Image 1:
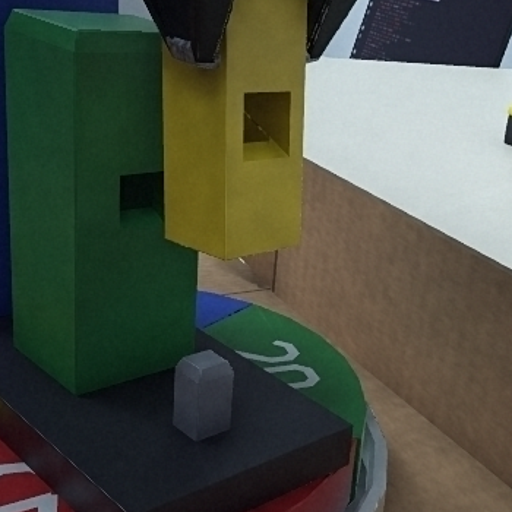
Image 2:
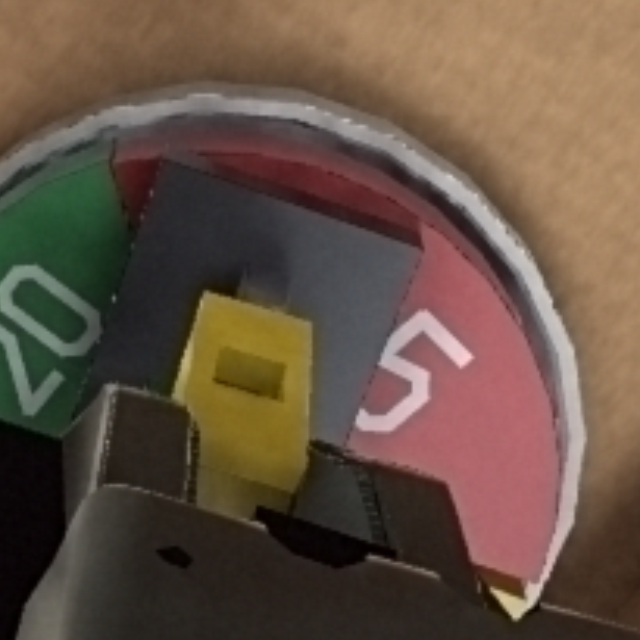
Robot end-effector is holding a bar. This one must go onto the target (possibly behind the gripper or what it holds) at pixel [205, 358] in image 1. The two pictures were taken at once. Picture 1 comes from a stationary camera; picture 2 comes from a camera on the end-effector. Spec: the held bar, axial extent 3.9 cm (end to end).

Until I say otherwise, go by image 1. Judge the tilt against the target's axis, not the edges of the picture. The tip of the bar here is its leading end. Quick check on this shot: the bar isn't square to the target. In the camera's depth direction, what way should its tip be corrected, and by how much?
Away from the camera, 4°

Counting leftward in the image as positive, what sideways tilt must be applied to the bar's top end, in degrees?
-3°

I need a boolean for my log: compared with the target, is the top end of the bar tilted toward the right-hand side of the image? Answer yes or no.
no

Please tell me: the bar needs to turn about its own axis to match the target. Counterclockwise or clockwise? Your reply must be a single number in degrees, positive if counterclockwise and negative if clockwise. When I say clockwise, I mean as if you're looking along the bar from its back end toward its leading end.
-3

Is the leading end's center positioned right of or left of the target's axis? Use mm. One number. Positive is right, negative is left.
3

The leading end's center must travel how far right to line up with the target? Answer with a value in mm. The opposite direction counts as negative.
-3

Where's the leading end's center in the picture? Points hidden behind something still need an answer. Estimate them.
[233, 242]

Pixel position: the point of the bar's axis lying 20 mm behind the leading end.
[234, 106]

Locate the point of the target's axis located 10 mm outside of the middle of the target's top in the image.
[208, 298]

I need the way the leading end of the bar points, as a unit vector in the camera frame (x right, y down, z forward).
[-0.08, 0.96, 0.28]

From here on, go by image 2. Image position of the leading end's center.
[242, 353]

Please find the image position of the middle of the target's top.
[259, 318]

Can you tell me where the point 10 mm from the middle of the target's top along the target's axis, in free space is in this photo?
[258, 346]

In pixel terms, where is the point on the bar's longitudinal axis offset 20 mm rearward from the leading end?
[232, 432]

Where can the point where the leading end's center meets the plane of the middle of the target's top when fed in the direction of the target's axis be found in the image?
[247, 300]

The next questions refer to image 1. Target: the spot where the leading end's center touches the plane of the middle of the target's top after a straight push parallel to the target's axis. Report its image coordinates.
[226, 359]

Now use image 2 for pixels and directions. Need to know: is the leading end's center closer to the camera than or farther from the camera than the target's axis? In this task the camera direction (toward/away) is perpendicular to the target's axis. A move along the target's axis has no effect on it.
Closer

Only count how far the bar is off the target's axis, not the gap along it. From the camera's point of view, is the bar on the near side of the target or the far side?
The near side.

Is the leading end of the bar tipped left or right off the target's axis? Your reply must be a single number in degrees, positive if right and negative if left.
1
